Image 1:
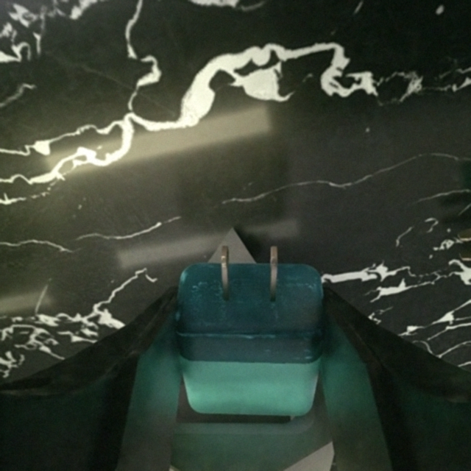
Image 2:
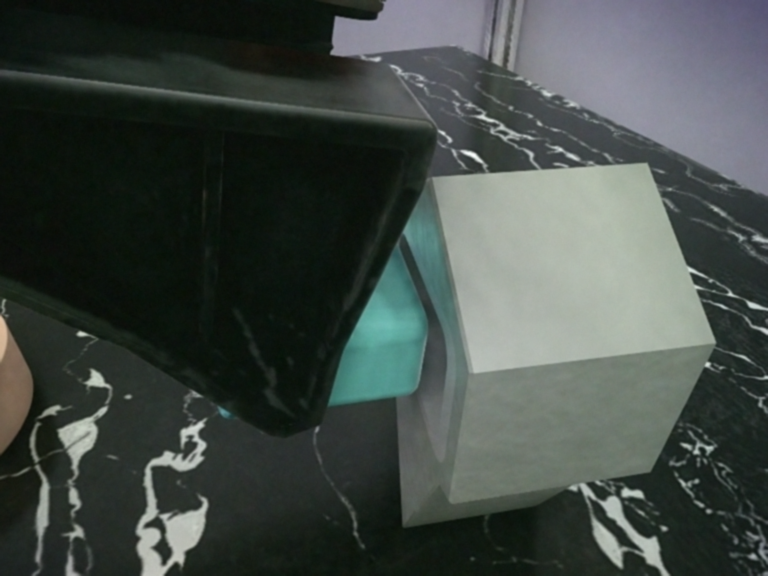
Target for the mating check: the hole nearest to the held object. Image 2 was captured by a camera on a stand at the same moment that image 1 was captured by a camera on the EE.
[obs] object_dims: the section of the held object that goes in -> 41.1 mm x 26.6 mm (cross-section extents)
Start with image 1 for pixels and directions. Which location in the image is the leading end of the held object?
(250, 382)

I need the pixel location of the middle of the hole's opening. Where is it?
(229, 381)

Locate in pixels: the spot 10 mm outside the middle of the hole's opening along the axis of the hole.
(229, 363)

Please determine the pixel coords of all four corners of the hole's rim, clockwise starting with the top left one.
(168, 344), (291, 345), (300, 423), (157, 422)

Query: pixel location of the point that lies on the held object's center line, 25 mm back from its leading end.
(250, 337)

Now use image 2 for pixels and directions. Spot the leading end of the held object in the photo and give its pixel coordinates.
(405, 305)

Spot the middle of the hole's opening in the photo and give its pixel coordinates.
(417, 328)

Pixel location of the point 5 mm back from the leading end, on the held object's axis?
(385, 307)

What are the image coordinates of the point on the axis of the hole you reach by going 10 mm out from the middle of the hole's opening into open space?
(376, 333)

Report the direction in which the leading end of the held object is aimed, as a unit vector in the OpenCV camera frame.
[0.97, -0.08, 0.21]

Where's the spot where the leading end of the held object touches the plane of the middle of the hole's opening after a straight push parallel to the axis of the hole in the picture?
(411, 304)

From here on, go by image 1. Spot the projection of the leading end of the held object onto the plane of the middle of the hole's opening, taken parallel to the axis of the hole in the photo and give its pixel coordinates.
(250, 385)

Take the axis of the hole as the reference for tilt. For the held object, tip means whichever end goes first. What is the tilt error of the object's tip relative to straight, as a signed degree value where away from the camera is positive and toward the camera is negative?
+3°

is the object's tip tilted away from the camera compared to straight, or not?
yes

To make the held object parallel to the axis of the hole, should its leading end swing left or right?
left

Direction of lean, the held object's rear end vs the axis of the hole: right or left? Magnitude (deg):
2° left

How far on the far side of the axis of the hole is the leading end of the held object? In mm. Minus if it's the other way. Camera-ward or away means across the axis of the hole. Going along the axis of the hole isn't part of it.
-1

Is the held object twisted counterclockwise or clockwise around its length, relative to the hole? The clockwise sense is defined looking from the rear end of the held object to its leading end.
clockwise

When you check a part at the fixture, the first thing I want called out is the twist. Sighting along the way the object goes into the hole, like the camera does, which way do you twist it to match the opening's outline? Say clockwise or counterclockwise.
counterclockwise

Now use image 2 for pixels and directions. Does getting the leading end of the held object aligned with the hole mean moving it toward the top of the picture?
no

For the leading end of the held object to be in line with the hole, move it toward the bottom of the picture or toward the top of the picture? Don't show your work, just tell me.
down

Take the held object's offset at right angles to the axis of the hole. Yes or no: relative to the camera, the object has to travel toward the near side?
Yes

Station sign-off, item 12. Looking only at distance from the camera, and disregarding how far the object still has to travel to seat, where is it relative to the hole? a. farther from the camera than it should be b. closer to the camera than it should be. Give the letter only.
a
